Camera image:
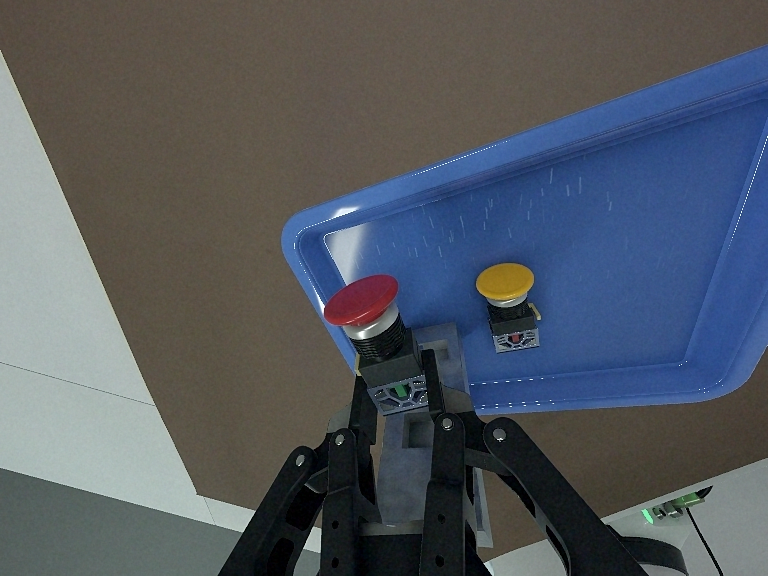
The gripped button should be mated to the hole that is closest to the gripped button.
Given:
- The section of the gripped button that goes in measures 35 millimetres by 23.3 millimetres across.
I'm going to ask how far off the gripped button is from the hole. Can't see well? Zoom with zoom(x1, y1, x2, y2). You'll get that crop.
zoom(300, 210, 540, 450)
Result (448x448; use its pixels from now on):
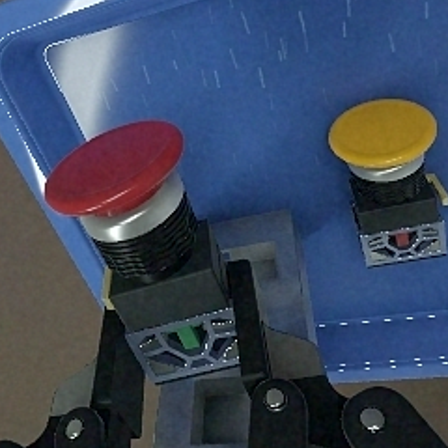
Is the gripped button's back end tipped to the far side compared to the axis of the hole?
yes
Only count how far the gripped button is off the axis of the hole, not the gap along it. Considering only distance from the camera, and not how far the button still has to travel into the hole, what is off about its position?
It is too far from the camera
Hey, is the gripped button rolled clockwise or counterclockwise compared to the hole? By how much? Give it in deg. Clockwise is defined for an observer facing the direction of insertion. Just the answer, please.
8° counterclockwise
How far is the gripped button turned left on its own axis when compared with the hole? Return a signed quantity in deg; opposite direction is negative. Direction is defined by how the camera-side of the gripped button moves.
-8
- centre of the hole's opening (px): [239, 407]
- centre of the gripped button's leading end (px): [205, 346]
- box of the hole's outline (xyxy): [189, 371, 292, 445]
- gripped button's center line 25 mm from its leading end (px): [178, 293]
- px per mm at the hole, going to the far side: 2.7
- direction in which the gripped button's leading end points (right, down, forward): [0.37, 0.83, 0.42]
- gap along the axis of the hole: 0.0331 m
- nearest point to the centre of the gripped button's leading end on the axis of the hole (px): [209, 352]
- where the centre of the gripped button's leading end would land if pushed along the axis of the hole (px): [235, 401]
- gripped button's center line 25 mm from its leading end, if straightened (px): [178, 296]
